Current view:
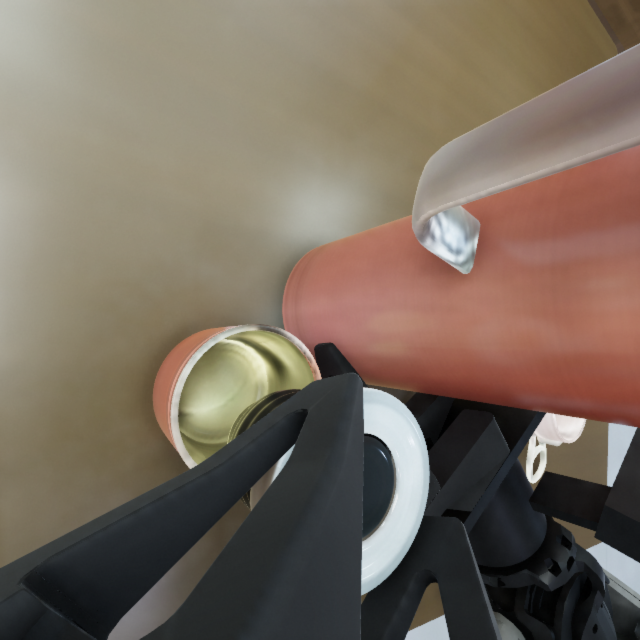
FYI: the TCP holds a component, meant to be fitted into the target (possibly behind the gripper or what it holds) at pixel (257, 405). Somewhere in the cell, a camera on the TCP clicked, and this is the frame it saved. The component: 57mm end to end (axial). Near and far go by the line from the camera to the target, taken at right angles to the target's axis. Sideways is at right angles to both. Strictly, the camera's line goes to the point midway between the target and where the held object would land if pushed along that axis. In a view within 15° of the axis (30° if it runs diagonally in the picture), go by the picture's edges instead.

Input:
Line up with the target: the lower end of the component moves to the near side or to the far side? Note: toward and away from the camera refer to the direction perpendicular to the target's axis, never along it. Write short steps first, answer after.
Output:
Leading end at [267, 439], target at [257, 405]
Gap along the axis ≈ 4.7 mm
Pushed straight in, it lands at [262, 436]
Its miss has a component of 18.5 px to the far side
Scale that way ≈ 2.25 px/mm
Offset = 18.5 / 2.25 = 8.2 mm
=> near side
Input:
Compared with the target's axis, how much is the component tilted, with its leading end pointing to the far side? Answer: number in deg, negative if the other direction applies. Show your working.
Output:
Leading end at [267, 439]
50 mm back along its center line: [347, 482]
If it were straight, that would be at [348, 485]
The difference has a component of 2.1 px to the near side
At about 2.78 px/mm, that's 2.1 / 2.78 = 0.8 mm
Its rear end leans asin(0.8 / 50) = 1° that way, so its leading end points to the far side
=> +1
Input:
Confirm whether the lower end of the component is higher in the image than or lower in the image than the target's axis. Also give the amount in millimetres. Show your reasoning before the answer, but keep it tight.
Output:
Leading end at [267, 439], target at [257, 405]
Gap along the axis ≈ 4.7 mm
Pushed straight in, it lands at [262, 436]
Its miss has a component of 26.2 px toward the bottom of the picture
Scale that way ≈ 2.67 px/mm
Offset = 26.2 / 2.67 = 9.8 mm
=> lower, 9.8 mm
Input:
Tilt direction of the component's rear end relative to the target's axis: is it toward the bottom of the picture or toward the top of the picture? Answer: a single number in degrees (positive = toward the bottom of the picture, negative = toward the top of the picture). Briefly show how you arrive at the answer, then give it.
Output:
Leading end at [267, 439]
50 mm back along its center line: [347, 482]
If it were straight, that would be at [348, 485]
The difference has a component of 2.5 px toward the top of the picture
At about 3.99 px/mm, that's 2.5 / 3.99 = 0.6 mm
Its rear end leans asin(0.6 / 50) = 1° that way, so its leading end points toward the bottom of the picture
=> -1
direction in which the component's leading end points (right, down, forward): [-0.55, 0.05, 0.83]
